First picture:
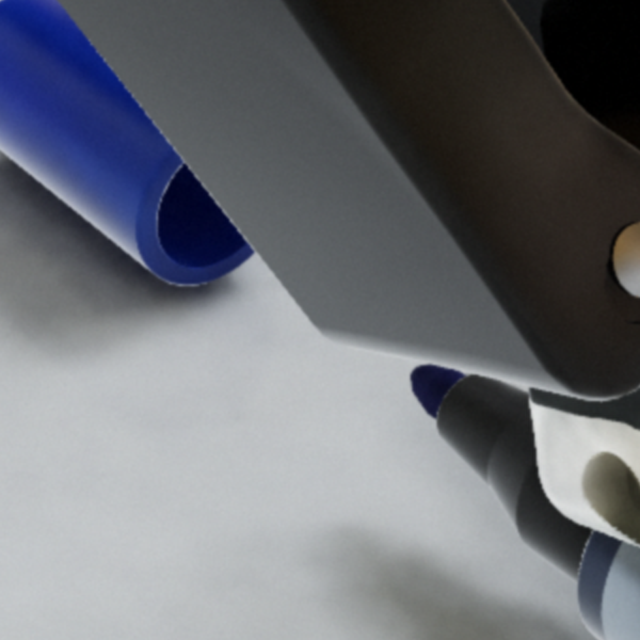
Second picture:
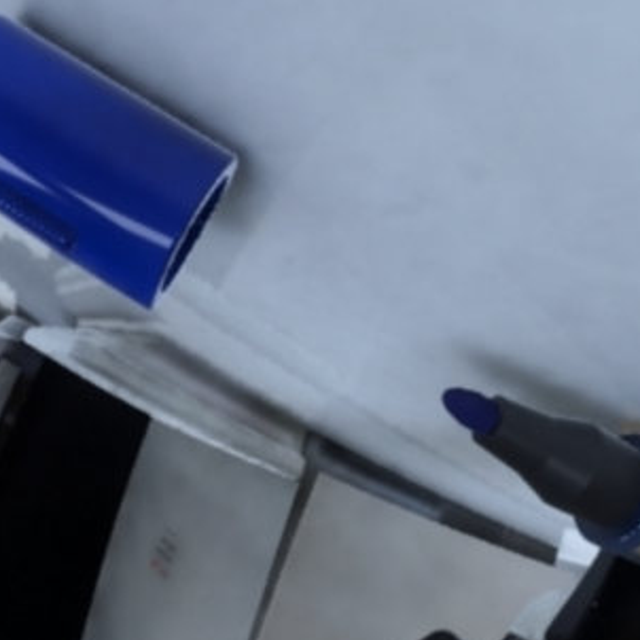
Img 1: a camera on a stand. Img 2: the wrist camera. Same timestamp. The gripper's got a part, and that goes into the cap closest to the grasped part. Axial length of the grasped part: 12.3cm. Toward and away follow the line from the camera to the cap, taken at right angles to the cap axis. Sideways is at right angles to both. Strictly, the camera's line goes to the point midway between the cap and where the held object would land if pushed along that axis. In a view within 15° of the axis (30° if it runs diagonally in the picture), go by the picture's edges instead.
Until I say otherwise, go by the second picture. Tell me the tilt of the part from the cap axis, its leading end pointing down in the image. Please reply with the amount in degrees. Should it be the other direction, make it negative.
-2.0
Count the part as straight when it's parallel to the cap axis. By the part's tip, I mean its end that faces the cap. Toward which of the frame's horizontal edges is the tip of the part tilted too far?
Toward the top edge
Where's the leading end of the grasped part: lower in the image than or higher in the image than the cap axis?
Lower
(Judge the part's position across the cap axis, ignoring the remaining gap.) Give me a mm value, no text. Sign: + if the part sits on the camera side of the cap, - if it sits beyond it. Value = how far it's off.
-3.0
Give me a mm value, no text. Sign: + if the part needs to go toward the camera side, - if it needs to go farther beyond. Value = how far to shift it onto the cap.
3.0
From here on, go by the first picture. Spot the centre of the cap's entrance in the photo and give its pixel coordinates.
(216, 203)
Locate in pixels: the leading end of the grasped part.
(415, 372)
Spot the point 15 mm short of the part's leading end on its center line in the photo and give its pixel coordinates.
(528, 451)
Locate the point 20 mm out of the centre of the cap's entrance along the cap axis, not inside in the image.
(346, 298)
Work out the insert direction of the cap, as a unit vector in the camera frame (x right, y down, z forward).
[-0.62, -0.44, 0.64]
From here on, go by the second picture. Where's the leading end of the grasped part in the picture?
(443, 393)
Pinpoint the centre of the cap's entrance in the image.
(194, 233)
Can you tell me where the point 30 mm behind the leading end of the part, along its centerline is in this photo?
(610, 485)
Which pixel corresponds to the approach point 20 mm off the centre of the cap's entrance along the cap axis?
(355, 327)
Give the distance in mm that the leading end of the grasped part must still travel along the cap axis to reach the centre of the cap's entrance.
33.9 mm
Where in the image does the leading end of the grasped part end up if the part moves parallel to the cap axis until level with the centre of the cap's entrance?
(187, 250)
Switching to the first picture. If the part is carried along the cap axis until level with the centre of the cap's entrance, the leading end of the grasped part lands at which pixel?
(187, 202)
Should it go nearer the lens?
No
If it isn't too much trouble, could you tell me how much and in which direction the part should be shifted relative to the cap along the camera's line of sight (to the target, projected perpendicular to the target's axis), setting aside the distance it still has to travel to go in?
3.1 mm away from the camera
